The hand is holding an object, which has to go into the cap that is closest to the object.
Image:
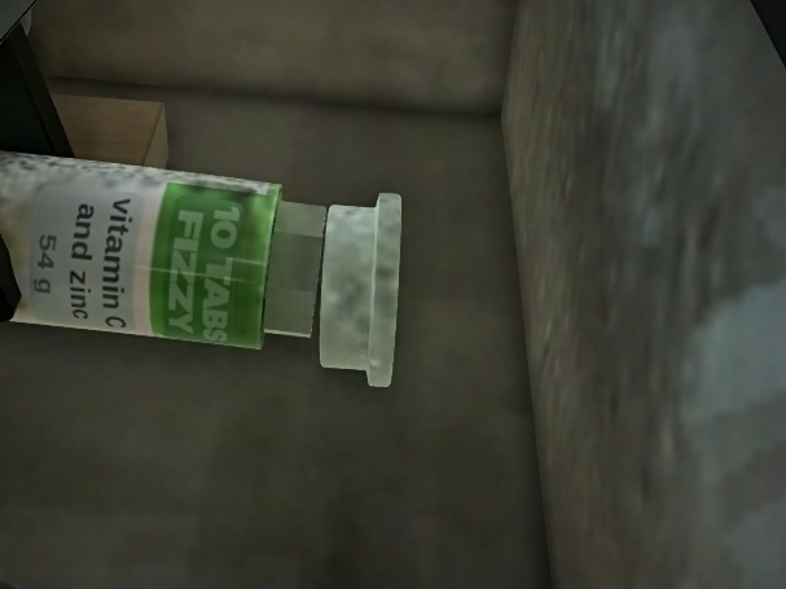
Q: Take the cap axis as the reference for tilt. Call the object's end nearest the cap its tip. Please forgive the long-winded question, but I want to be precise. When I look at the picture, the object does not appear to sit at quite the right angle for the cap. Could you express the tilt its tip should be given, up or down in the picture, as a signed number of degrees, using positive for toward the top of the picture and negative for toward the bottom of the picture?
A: +4°
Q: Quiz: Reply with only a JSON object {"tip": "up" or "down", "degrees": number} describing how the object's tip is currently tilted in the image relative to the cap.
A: {"tip": "down", "degrees": 4}
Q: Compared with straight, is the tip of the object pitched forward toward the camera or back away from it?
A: The tip is pitched back away from the camera.
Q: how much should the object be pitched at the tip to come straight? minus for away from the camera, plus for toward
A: +3°
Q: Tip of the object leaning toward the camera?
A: No
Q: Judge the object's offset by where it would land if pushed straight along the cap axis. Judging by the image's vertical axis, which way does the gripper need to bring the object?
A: Down
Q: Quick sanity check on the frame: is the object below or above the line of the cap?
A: Above
